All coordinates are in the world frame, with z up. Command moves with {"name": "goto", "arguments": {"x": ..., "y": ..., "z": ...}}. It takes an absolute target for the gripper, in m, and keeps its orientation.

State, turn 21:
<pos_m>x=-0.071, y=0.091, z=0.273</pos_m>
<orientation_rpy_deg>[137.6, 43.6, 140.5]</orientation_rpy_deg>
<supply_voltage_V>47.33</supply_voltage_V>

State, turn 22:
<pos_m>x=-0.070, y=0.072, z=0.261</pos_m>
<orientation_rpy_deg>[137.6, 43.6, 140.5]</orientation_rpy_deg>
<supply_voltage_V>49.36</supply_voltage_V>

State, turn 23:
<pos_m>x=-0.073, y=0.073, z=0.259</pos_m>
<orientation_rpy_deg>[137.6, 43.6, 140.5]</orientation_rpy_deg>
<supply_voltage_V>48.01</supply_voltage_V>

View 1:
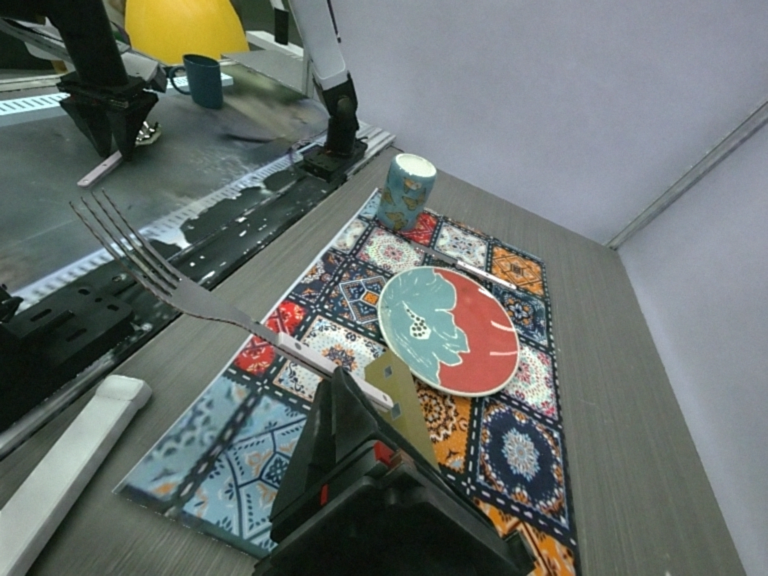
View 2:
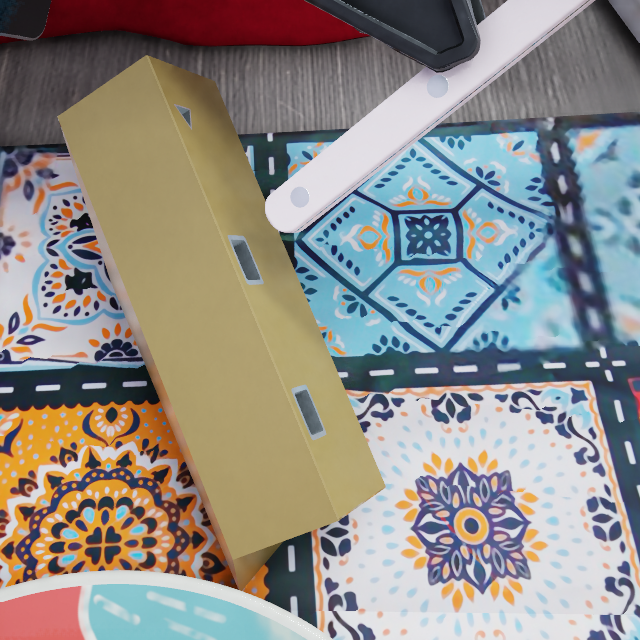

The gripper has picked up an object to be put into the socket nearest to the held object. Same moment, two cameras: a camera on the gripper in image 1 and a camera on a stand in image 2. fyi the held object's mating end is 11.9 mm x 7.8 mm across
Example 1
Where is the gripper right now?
x=-0.073, y=0.073, z=0.259

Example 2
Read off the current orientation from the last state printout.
[137.6, 43.6, 140.5]

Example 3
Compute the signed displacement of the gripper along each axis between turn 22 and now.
x=-0.003, y=0.001, z=-0.002
